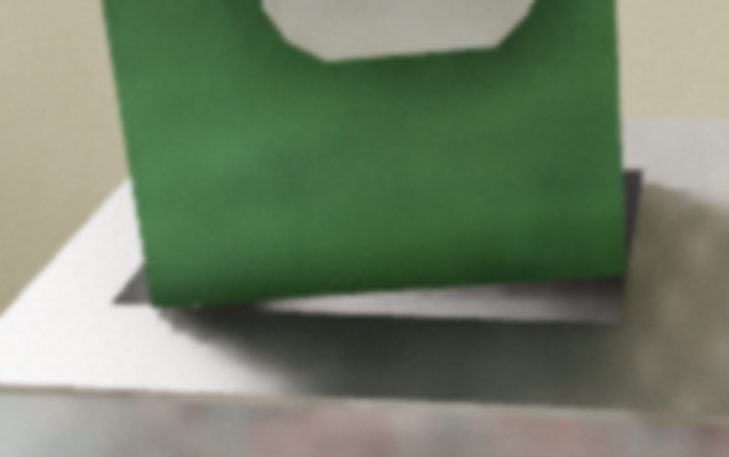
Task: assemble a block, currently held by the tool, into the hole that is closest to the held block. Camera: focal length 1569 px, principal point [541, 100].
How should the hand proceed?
Turn the block 10 degrees clockwise, as seen from its tail end. Then guide it straight in.
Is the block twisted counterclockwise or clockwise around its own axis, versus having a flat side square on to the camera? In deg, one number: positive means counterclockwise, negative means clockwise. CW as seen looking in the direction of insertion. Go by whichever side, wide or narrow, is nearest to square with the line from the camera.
-4
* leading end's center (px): [395, 219]
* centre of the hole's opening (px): [398, 231]
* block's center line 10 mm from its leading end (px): [385, 111]
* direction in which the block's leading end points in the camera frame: [0.05, 0.93, 0.37]
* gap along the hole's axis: 0.0011 m
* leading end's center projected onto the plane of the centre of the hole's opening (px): [396, 230]
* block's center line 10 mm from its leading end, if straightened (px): [388, 111]
